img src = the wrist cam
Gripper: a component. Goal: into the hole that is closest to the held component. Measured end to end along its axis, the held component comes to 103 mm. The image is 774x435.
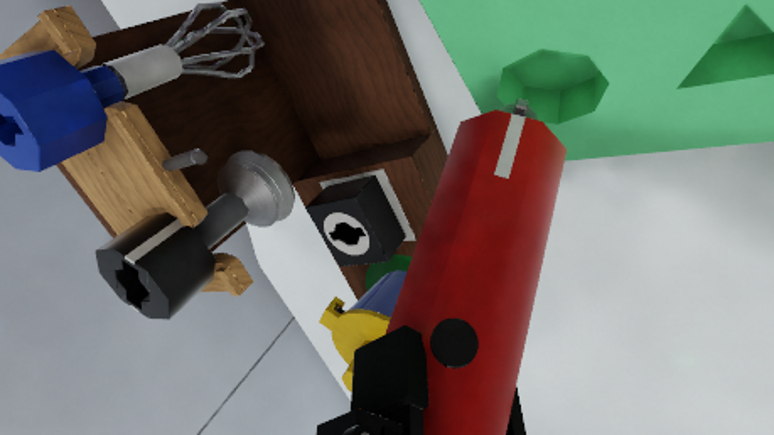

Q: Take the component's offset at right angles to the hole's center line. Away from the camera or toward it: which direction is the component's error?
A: Toward the camera.

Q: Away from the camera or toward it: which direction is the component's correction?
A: Away from the camera.

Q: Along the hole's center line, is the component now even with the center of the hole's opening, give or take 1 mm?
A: no

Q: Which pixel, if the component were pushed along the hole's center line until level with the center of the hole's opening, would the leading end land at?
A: (522, 82)

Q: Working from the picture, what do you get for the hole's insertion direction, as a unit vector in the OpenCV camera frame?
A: [0.21, -0.86, 0.47]

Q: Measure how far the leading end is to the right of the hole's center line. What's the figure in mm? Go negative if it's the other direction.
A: -9.7

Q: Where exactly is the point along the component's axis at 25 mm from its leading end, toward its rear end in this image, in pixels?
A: (501, 171)

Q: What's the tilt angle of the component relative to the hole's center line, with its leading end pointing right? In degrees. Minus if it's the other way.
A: 7

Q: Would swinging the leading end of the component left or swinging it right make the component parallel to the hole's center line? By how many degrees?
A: 7° left

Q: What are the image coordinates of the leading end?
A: (519, 111)

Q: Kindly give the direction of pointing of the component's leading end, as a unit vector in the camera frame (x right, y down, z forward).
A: [0.32, -0.84, 0.43]

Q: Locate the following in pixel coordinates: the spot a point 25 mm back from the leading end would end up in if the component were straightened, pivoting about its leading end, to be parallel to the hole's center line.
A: (511, 173)
